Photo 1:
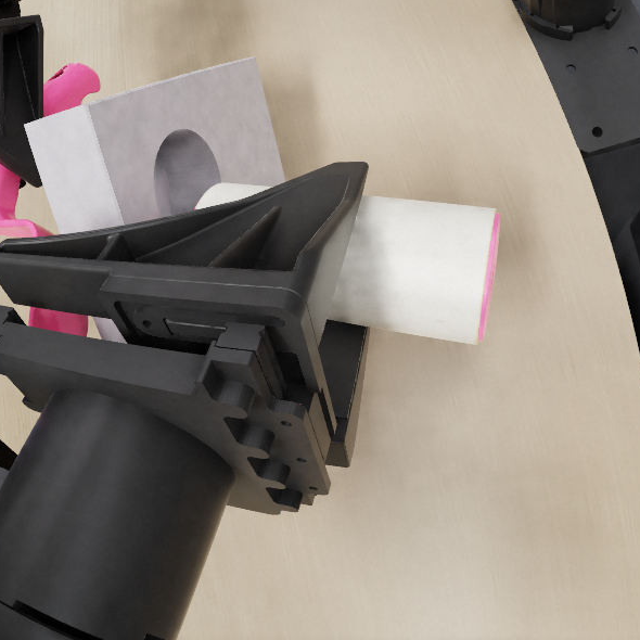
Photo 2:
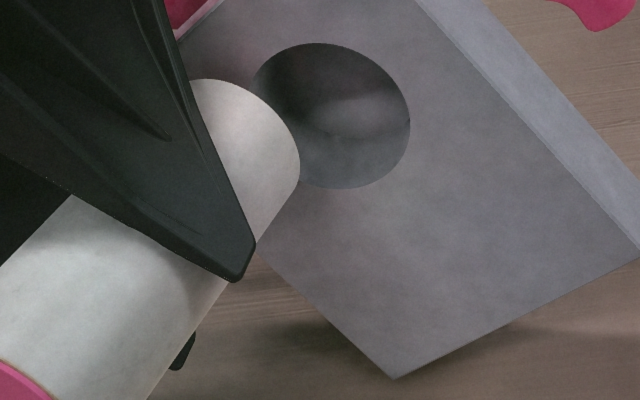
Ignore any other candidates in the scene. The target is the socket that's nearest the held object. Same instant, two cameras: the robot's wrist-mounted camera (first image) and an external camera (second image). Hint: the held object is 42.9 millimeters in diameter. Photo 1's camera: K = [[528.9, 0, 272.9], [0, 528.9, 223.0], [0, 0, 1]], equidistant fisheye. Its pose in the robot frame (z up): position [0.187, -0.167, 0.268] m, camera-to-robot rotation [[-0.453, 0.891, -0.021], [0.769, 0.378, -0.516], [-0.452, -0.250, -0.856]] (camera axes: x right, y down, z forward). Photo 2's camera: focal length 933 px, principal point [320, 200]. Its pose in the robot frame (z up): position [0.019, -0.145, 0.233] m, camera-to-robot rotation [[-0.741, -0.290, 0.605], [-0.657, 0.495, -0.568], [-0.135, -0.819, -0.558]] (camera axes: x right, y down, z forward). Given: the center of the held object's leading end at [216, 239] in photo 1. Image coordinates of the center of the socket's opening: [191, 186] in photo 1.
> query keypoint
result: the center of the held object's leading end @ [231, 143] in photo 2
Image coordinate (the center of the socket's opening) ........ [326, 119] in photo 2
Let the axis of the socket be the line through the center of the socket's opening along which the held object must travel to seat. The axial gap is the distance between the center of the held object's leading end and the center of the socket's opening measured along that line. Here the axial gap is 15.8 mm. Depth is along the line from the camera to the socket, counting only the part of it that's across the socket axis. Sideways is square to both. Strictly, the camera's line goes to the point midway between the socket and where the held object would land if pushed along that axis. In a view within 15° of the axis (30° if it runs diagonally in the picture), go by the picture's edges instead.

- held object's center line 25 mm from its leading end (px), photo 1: [275, 247]
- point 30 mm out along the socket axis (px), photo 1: [255, 178]
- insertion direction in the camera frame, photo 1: [-0.89, 0.07, 0.45]
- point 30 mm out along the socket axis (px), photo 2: [299, 178]
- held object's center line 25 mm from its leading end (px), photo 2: [186, 197]
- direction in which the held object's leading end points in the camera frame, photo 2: [0.40, -0.60, 0.69]
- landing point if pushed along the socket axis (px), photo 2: [248, 114]
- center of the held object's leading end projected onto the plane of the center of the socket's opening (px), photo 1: [183, 241]
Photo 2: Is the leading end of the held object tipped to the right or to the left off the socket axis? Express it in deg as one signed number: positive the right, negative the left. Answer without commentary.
6.8
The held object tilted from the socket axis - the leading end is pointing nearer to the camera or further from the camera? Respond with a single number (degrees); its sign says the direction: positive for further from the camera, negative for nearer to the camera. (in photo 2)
-8.0
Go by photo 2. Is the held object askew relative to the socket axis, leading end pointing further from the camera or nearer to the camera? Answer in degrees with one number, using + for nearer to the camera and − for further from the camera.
8.0
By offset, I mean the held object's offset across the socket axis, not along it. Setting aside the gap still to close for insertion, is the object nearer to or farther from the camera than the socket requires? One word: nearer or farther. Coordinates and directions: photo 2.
farther
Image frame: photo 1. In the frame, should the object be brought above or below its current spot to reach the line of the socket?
Above
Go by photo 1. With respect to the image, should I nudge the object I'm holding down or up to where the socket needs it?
up
